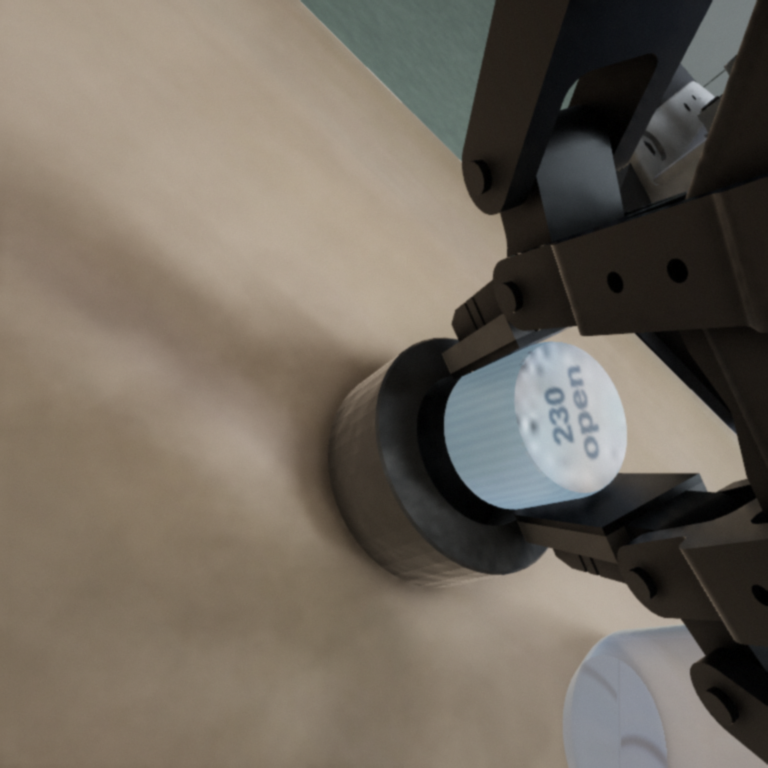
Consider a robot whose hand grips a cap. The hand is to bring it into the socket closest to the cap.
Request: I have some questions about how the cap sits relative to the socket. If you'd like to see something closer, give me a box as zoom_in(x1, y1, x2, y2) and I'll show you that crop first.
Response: zoom_in(320, 260, 630, 570)
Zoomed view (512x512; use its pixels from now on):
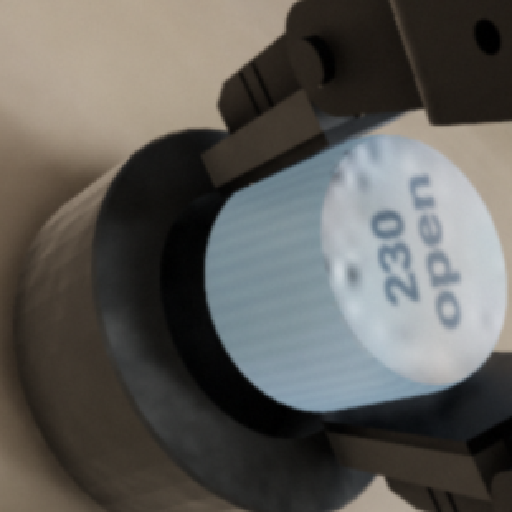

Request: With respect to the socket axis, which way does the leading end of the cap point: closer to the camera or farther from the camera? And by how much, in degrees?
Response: farther, 7.1°

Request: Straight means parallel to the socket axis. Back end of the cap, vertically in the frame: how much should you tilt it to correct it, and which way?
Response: 6.1°, up

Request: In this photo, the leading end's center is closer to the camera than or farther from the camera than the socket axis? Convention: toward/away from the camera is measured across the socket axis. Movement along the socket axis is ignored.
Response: farther

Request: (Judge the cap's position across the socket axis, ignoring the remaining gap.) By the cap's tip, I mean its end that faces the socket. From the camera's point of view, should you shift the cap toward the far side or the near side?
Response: The near side

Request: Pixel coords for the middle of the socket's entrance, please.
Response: [264, 308]

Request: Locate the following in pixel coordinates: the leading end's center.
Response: [300, 290]

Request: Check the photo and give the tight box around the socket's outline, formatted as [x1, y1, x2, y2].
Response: [160, 190, 358, 438]

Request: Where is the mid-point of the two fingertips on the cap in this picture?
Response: [346, 274]

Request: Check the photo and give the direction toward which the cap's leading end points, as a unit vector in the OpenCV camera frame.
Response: [-0.49, 0.26, 0.83]

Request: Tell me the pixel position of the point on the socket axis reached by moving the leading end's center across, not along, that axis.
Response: [282, 300]

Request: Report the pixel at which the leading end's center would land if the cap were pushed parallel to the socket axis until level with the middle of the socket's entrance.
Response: [282, 298]

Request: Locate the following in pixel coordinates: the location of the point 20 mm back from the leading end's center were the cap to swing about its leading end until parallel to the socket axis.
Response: [409, 239]

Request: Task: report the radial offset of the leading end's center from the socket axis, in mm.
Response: 4.3 mm
